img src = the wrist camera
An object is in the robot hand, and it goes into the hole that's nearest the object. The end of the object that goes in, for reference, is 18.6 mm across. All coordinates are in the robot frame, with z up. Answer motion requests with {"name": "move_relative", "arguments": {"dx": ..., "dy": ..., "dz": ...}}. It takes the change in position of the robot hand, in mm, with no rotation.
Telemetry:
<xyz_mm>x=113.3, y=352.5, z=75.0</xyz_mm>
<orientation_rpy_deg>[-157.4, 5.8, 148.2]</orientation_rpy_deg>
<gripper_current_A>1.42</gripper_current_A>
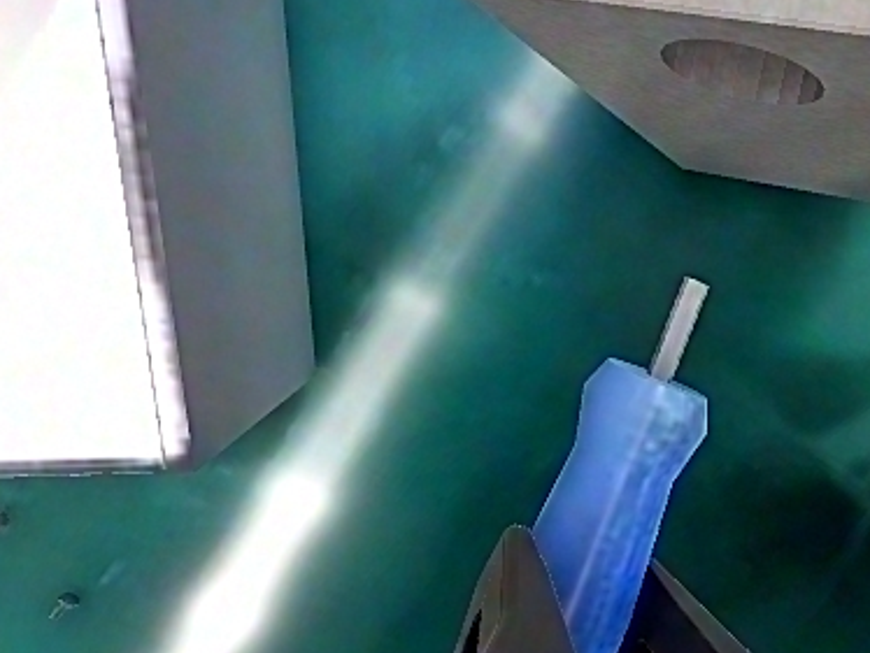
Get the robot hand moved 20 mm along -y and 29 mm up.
{"name": "move_relative", "arguments": {"dx": 0.0, "dy": -20.0, "dz": 29.0}}
